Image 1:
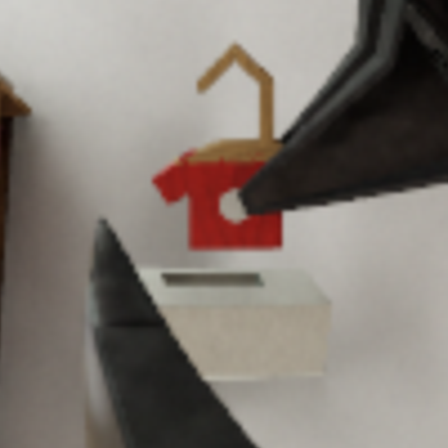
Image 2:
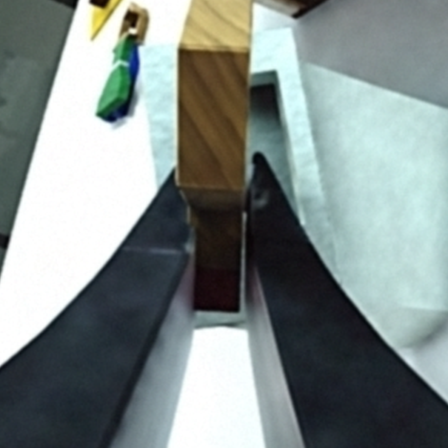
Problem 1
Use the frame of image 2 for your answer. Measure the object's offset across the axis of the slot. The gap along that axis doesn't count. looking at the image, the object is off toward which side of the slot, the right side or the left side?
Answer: the left side
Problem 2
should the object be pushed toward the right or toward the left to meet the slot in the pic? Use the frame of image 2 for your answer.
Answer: toward the right
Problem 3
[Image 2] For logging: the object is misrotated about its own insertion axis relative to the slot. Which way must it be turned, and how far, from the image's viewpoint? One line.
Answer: counterclockwise 12 degrees
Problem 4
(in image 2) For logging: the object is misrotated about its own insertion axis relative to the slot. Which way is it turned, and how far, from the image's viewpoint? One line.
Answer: clockwise 12 degrees
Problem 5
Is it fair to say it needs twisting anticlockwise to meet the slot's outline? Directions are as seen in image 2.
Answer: Yes
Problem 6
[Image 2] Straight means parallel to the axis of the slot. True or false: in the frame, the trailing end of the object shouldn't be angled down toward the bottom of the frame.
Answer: False
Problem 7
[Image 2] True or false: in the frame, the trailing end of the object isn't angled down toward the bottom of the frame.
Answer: True
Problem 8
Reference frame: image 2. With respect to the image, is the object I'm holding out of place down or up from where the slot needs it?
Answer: down
